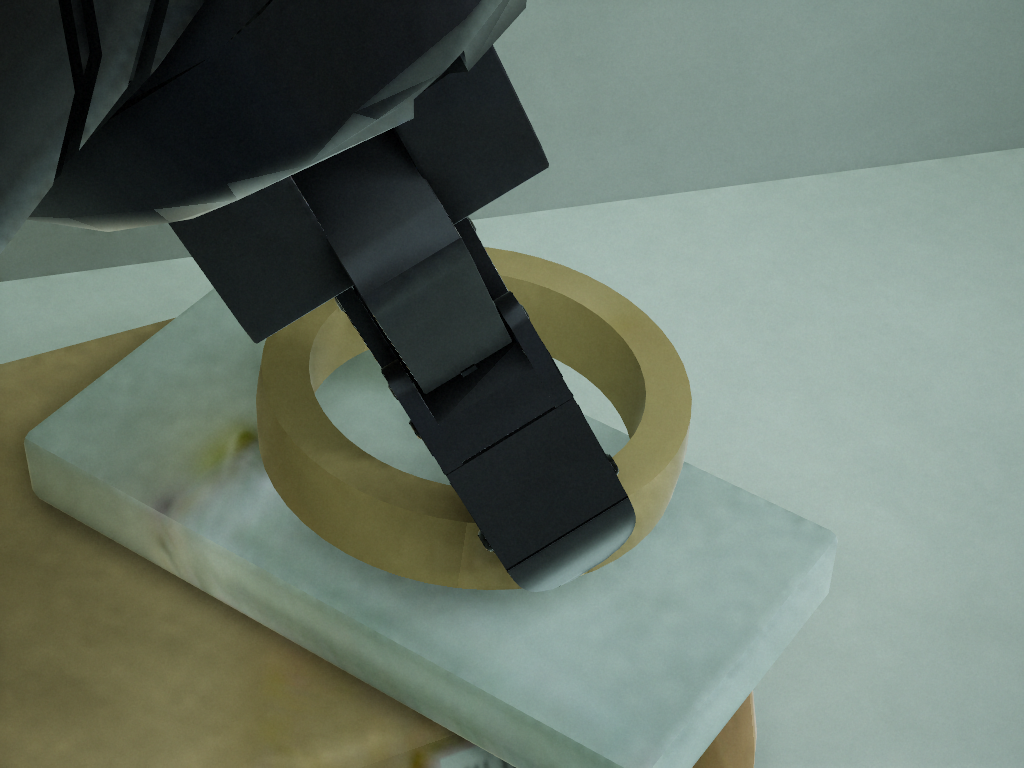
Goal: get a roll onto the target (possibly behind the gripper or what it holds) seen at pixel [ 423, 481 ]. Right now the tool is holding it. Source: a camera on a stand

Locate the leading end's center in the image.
x=468, y=439

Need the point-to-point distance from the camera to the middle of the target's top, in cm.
50.1 cm

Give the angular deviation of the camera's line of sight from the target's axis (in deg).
45.8

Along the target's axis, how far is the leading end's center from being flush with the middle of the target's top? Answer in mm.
26 mm

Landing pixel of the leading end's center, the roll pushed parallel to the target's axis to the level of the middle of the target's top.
x=468, y=518

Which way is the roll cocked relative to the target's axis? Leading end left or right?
left

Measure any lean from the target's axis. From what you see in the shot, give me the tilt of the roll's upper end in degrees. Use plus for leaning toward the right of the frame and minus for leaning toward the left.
6.0°

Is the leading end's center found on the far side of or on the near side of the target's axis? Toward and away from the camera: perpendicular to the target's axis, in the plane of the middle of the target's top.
near side

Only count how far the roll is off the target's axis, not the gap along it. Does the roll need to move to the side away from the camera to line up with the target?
Yes

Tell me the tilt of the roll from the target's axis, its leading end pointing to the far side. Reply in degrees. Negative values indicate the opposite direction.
-1.5

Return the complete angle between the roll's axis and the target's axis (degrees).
6.2
